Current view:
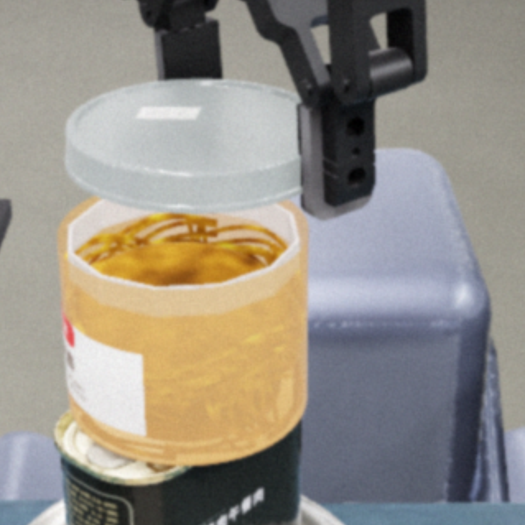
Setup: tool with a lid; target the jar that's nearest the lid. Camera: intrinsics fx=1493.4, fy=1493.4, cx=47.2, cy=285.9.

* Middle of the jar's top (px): [181, 232]
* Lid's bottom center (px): [196, 159]
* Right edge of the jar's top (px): [299, 228]
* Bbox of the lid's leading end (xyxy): [66, 112, 330, 214]
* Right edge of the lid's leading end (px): [329, 157]
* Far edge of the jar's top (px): [180, 183]
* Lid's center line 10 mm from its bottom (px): [196, 130]
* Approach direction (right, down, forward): [0.07, 0.87, 0.48]
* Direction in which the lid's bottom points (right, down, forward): [0.04, 0.89, 0.46]
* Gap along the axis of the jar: 25.3 mm
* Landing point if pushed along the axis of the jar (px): [198, 229]
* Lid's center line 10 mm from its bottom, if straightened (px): [195, 131]
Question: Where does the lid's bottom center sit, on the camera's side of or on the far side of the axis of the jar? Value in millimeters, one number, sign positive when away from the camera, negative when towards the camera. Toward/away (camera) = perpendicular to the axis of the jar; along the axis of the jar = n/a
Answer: 1.7
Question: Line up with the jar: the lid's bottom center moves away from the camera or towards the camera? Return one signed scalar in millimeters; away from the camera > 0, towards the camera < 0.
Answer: -1.7
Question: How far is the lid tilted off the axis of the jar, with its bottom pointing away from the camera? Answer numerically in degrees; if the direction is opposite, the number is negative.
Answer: -1.6
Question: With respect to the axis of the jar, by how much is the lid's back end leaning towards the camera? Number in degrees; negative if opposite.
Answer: -1.6
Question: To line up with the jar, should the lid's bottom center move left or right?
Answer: Left
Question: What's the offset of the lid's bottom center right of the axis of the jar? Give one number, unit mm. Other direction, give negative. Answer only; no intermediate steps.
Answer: 5.5
